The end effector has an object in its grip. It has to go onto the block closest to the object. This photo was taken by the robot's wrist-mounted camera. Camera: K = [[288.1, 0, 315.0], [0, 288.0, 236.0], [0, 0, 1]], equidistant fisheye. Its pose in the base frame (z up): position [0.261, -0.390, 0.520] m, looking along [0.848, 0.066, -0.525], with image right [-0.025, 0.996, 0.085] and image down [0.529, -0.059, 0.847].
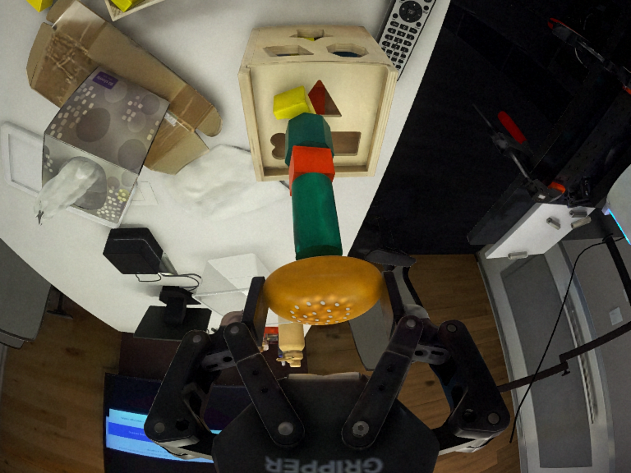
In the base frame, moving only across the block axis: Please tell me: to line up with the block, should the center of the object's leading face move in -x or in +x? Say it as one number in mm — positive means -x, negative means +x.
-0.1

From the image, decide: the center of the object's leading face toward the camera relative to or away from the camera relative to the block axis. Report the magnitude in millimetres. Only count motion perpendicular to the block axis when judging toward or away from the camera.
Toward, 0.1 mm

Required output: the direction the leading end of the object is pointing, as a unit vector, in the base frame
[0.09, 0.01, -1.00]

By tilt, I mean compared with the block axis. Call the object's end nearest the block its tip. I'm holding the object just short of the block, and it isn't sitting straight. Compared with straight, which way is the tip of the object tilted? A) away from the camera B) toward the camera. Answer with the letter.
A

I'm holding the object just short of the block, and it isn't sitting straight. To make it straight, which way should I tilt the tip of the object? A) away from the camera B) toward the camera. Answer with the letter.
B

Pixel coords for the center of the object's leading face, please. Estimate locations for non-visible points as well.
(322,286)

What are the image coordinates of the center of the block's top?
(319,257)

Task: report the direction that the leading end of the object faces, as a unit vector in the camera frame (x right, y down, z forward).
[-0.07, -0.80, 0.60]

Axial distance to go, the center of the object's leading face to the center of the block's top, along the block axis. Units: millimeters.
20.2 mm

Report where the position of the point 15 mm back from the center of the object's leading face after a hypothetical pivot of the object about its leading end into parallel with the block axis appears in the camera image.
(325,310)
